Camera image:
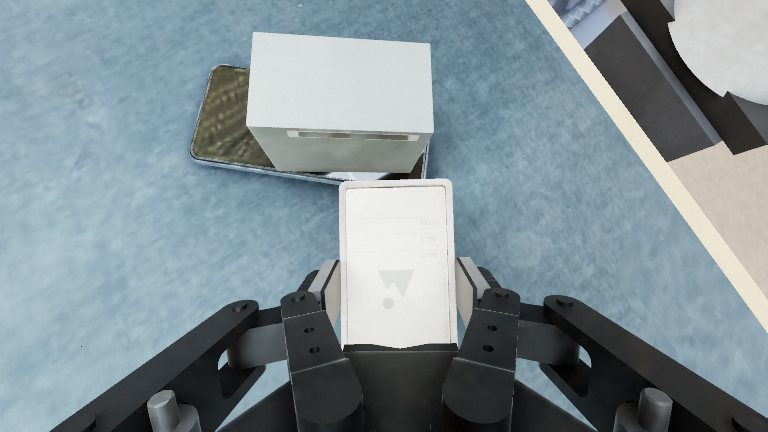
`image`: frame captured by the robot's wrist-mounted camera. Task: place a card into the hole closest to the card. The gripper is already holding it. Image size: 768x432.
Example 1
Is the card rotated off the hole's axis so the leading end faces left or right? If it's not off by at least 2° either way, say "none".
none

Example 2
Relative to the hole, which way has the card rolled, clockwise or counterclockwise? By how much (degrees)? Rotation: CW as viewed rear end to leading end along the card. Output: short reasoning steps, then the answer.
Across its leading end, its midline runs from [341, 182] to [449, 178]
Matched to the hole, that would run from [340, 180] to [447, 180]
So it's rolled about 8° counterclockwise
Answer: Counterclockwise, 8°

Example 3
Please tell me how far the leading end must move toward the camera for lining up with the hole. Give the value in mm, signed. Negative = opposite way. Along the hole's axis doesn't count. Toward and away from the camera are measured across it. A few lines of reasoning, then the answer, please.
Leading end at [394, 180], hole at [354, 136]
Gap along the axis ≈ 24.2 mm
Pushed straight in, it lands at [394, 134]
Its miss has a component of 1.3 px toward the camera
Scale that way ≈ 0.85 px/mm
Offset = 1.3 / 0.85 = 1.5 mm
Answer: -1.5

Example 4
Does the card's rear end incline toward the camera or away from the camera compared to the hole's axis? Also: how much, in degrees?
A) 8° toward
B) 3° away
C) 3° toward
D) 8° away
D
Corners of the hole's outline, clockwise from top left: [296, 131], [410, 135], [408, 140], [298, 136]
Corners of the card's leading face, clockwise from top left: [340, 181], [450, 178], [448, 179], [341, 182]
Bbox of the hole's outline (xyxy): [296, 131, 410, 140]
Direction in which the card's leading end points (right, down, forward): [-0.02, -1.00, 0.05]
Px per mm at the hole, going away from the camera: 0.9
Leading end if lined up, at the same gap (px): [354, 181]
